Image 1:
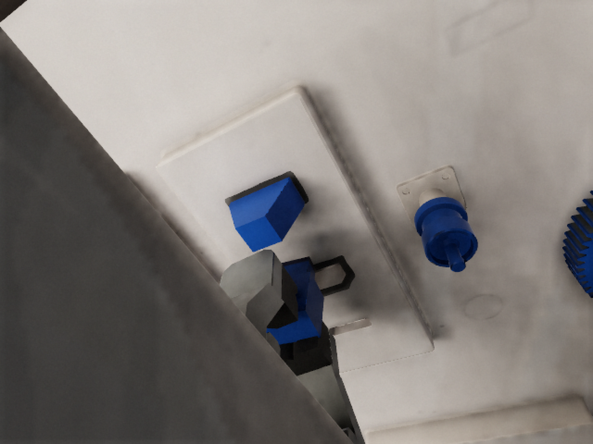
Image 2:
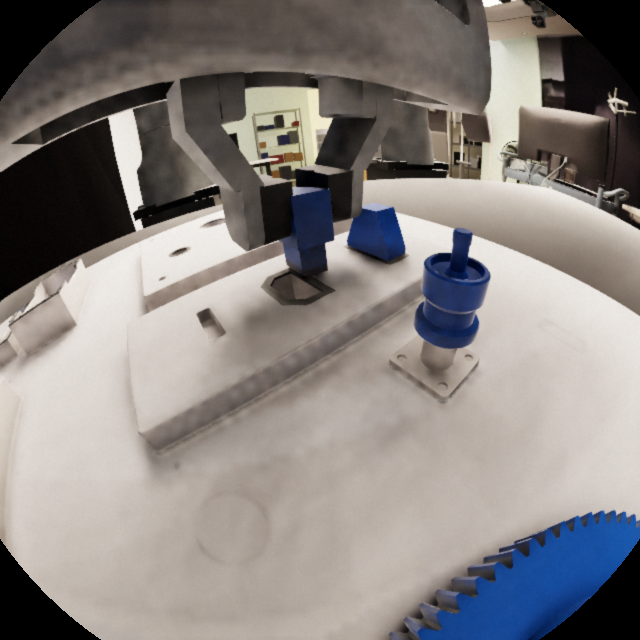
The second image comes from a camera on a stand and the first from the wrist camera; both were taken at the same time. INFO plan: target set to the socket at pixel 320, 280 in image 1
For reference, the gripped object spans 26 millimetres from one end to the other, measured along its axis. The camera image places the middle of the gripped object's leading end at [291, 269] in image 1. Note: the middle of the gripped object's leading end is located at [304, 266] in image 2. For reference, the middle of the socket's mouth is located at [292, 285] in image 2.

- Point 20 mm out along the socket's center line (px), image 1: [318, 325]
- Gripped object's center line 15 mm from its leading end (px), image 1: [285, 302]
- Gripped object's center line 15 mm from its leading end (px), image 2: [298, 224]
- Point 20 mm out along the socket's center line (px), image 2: [282, 223]
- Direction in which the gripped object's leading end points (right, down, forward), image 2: [0.11, 0.81, 0.57]
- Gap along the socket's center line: 0.9 mm
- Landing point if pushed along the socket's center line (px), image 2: [305, 268]
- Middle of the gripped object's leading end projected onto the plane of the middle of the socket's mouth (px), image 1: [291, 268]
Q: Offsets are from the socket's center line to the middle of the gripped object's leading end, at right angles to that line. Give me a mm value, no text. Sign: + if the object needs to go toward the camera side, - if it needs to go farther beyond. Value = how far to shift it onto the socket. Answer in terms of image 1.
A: -4.6
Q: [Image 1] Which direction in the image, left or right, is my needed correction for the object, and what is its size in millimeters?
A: Right, 10.5 mm
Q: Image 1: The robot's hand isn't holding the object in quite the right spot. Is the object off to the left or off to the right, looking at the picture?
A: It's off to the left.
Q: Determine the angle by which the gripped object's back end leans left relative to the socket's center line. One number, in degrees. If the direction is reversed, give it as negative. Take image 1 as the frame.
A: 2
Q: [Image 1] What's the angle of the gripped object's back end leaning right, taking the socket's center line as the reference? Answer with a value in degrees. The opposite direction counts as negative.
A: -2
